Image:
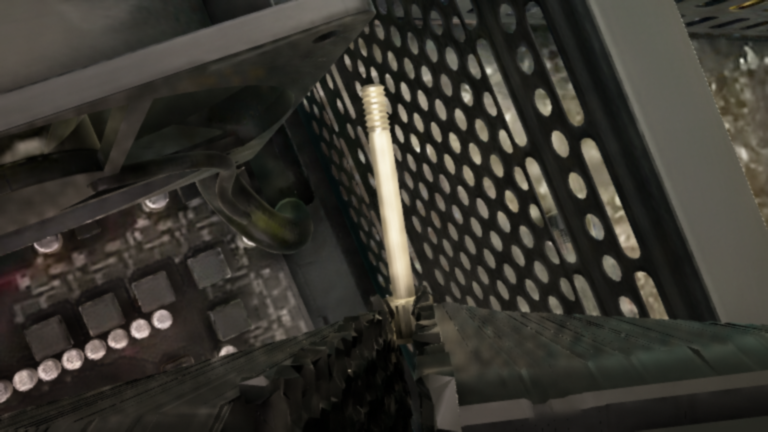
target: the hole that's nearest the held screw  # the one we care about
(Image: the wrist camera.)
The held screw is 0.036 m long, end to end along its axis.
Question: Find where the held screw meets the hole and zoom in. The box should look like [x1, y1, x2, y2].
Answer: [230, 0, 600, 370]
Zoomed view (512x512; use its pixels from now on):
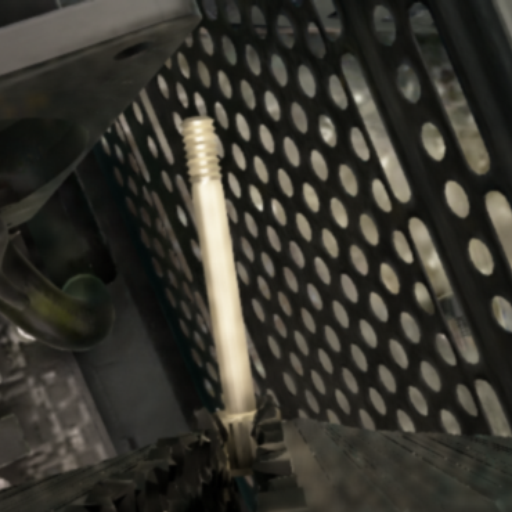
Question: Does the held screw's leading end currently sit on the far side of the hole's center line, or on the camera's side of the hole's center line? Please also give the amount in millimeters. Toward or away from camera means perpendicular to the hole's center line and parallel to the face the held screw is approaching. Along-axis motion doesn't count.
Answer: 1.6 mm to the far side
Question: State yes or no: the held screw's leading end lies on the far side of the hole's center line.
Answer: Yes
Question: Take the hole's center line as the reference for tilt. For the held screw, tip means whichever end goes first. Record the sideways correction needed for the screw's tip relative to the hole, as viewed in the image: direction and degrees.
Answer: Left, 14°
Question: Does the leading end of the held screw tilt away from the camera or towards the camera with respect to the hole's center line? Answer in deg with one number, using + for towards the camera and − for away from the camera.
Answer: -1
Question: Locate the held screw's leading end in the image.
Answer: (196, 118)
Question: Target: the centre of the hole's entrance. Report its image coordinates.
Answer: (132, 50)
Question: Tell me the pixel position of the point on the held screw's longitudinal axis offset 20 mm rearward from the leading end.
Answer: (226, 314)
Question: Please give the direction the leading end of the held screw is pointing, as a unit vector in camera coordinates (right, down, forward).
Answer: [-0.15, -0.99, -0.03]
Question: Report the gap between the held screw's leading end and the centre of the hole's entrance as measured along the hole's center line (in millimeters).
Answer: 8.4
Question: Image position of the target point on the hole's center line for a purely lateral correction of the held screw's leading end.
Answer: (166, 128)
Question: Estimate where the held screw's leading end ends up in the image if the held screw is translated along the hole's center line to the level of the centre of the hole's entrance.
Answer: (163, 40)
